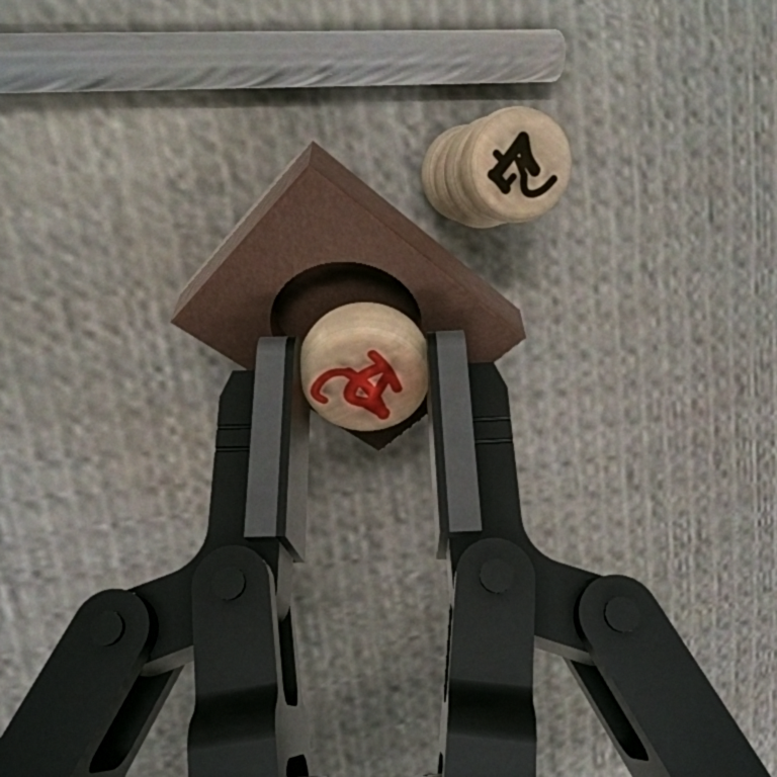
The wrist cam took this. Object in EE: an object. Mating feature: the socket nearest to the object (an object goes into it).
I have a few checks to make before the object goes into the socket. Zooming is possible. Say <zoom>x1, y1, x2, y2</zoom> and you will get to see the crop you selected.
<zoom>160, 170, 520, 530</zoom>
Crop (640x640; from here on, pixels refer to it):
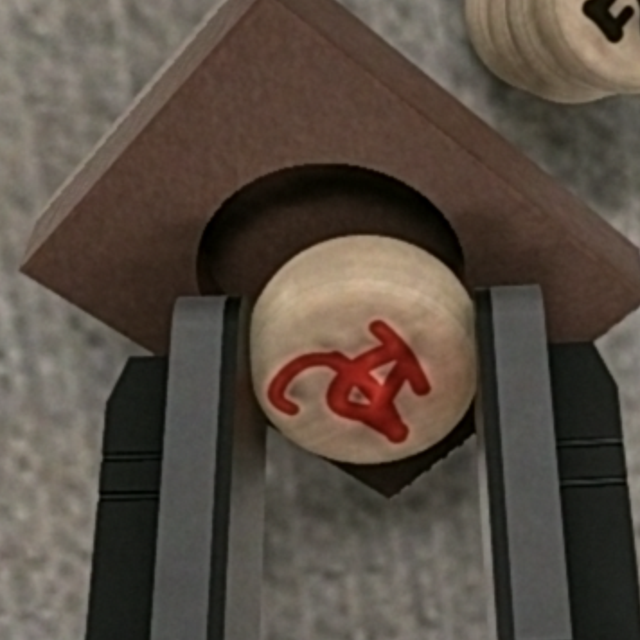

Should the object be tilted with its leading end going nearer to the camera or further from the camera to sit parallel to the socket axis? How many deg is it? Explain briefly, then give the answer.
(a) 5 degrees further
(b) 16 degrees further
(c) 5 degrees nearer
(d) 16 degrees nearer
Leading end at [366, 322]
10 mm back along its center line: [364, 375]
If it were straight, that would be at [364, 382]
The difference has a component of 6.1 px nearer to the camera
At about 7.15 px/mm, that's 6.1 / 7.15 = 0.9 mm
Its tail end leans asin(0.9 / 10) = 5° that way, so its leading end points further from the camera
So: c

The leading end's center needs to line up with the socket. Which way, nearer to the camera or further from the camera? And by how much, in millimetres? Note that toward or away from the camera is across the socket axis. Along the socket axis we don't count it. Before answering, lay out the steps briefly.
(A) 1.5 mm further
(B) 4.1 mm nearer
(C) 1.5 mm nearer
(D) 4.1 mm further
Leading end at [366, 322], socket at [331, 278]
Gap along the axis ≈ 5.7 mm
Pushed straight in, it lands at [367, 290]
Its miss has a component of 10.4 px further from the camera
Scale that way ≈ 7.02 px/mm
Offset = 10.4 / 7.02 = 1.5 mm
So: C
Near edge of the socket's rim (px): [336, 163]
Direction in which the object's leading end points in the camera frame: [0.00, -0.60, 0.80]
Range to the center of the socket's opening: 15.2 cm
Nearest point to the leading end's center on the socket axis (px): [328, 309]
